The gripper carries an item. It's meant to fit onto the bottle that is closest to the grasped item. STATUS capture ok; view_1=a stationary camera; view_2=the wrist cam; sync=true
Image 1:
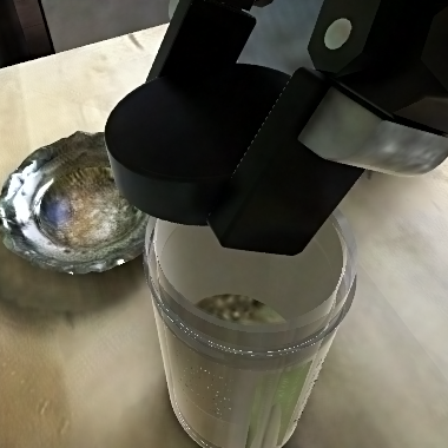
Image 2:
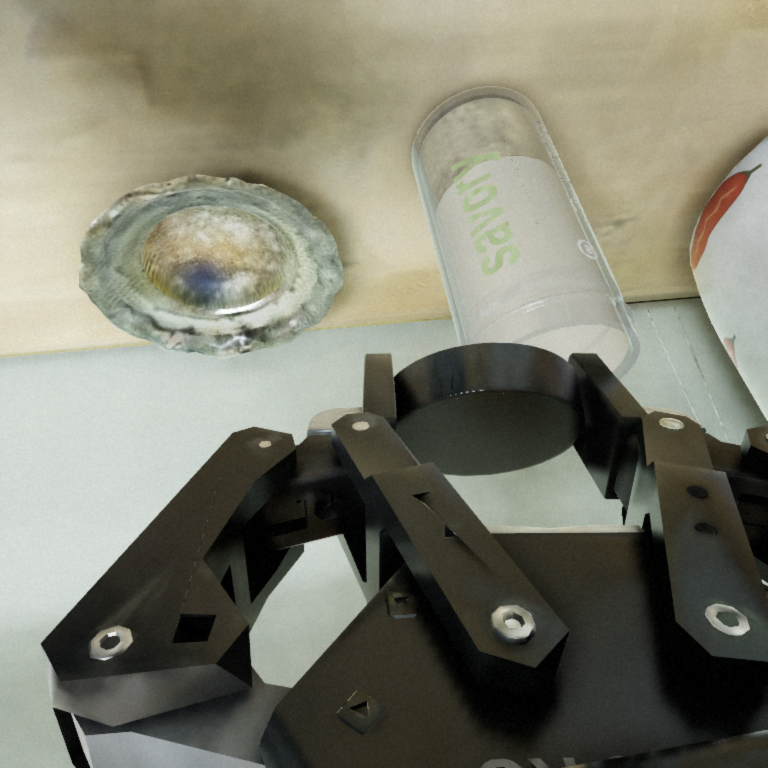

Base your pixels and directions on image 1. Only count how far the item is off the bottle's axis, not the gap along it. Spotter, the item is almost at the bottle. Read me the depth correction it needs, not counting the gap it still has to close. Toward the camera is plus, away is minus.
+21.3 mm
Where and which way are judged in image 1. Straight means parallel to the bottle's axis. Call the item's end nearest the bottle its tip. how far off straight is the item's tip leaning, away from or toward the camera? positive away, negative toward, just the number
-5.4°
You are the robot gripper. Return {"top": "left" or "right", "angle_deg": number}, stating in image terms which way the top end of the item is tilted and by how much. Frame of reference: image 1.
{"top": "left", "angle_deg": 4.8}
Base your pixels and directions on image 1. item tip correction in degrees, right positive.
-4.8
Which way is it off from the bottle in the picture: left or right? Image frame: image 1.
Left
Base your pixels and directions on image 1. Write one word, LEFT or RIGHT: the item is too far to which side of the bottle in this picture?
LEFT
